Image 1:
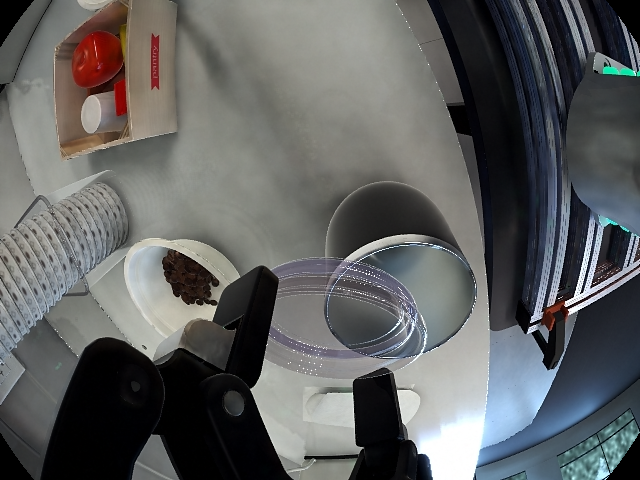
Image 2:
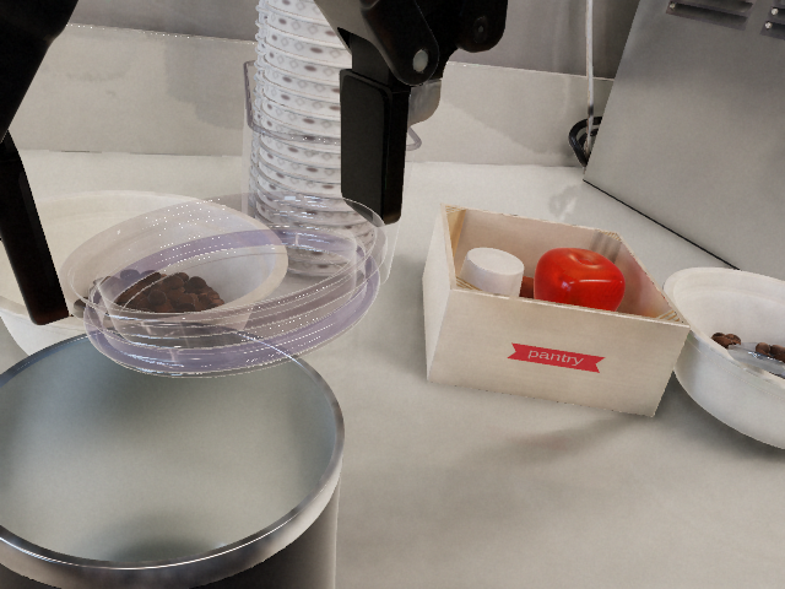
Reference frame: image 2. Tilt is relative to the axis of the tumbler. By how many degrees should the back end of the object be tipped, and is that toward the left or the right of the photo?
12°, toward the right.
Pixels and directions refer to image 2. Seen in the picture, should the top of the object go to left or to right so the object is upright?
right
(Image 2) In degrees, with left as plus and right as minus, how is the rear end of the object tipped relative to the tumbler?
+12°
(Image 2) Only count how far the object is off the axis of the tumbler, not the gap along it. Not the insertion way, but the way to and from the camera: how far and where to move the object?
31 mm closer to the camera
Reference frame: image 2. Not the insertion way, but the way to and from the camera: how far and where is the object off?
31 mm too far from the camera
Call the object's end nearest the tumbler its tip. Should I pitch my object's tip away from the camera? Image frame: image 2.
Yes.
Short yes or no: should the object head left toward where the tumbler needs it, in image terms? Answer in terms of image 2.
Yes
